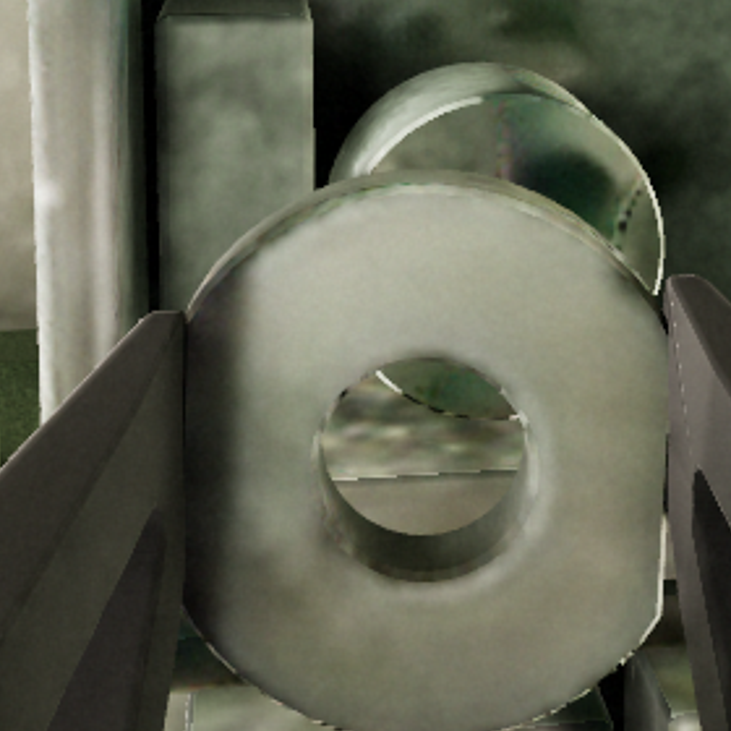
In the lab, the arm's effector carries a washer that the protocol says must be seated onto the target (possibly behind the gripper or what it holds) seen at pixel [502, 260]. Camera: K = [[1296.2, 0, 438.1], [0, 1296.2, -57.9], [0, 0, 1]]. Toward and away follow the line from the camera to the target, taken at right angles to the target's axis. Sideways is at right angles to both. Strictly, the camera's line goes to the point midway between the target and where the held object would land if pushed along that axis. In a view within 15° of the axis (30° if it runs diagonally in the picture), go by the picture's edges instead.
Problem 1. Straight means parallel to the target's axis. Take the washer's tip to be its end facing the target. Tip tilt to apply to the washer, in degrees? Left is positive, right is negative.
+6°
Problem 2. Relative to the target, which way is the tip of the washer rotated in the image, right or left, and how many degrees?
Right, 6 degrees
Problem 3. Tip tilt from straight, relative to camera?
6° away from the camera.
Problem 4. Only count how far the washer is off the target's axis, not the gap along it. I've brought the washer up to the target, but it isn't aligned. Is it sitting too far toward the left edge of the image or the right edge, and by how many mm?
The left edge, 13.8 mm
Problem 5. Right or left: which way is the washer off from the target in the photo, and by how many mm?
Left, 13.8 mm
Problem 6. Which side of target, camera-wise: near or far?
Near.
